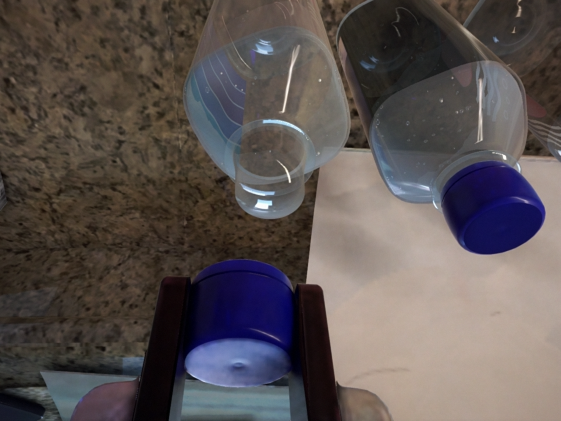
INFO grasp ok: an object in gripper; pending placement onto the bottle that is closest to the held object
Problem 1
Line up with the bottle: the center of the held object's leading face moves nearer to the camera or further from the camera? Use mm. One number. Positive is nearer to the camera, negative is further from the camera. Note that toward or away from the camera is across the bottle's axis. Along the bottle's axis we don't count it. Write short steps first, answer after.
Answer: Leading end at [242, 290], bottle at [269, 194]
Gap along the axis ≈ 30.8 mm
Pushed straight on, it lands at [246, 215]
Its miss has a component of 21.6 px further from the camera
Scale that way ≈ 2.23 px/mm
Offset = 21.6 / 2.23 = 9.7 mm
Answer: 9.7

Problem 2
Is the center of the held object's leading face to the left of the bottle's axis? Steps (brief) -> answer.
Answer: Leading end at [242, 290], bottle at [269, 194]
Gap along the axis ≈ 30.8 mm
Pushed straight on, it lands at [246, 215]
Its miss has a component of 22.5 px to the left
Scale that way ≈ 3.01 px/mm
Offset = 22.5 / 3.01 = 7.5 mm
Answer: yes

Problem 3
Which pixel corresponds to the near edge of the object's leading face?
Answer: [241, 257]

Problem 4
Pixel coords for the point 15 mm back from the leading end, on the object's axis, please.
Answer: [239, 339]

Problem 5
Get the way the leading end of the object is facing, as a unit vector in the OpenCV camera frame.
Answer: [-0.03, -0.68, 0.73]

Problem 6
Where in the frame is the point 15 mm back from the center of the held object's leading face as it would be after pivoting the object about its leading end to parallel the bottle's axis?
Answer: [239, 339]
